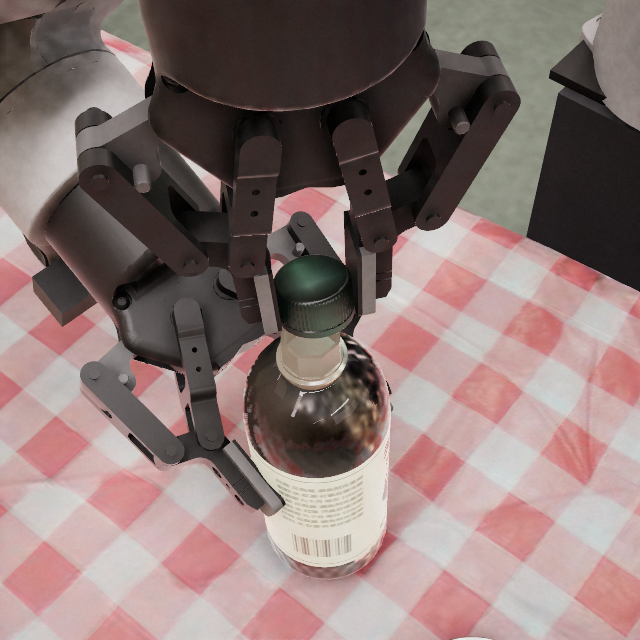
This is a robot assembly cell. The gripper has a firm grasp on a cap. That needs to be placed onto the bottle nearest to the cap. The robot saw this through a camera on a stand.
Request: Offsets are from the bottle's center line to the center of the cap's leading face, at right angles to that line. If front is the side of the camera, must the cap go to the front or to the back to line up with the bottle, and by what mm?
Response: To the front, 4.5 mm.

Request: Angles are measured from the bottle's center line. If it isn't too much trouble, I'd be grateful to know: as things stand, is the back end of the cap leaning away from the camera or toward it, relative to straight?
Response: Away

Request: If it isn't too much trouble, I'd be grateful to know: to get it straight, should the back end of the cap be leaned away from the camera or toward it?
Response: Toward

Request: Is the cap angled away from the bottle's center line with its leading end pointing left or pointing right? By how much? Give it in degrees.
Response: right, 2.5°

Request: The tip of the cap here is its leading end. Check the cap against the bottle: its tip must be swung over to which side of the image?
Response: Left
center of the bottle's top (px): (310, 333)
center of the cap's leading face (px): (316, 311)
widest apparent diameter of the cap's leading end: 77 px
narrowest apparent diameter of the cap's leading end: 52 px
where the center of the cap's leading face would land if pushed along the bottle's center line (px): (317, 323)
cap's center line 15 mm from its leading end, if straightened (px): (314, 288)
